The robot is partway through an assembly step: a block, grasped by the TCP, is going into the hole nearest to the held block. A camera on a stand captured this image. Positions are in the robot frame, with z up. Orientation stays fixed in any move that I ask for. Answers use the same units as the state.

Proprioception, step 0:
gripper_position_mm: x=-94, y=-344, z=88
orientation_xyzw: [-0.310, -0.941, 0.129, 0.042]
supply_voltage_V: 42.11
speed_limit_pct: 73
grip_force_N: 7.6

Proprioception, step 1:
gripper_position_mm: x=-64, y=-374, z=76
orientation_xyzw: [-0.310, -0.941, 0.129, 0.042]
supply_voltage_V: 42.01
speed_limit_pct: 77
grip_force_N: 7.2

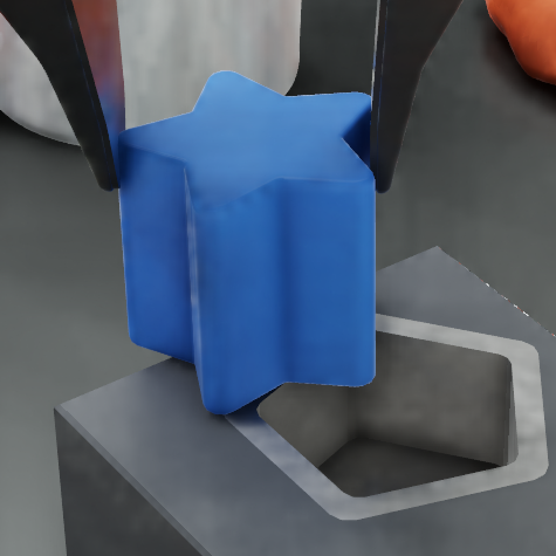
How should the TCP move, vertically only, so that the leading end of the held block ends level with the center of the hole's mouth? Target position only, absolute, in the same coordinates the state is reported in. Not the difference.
x=-64, y=-374, z=75
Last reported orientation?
[-0.310, -0.941, 0.129, 0.042]
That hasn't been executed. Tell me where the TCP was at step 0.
x=-94, y=-344, z=88
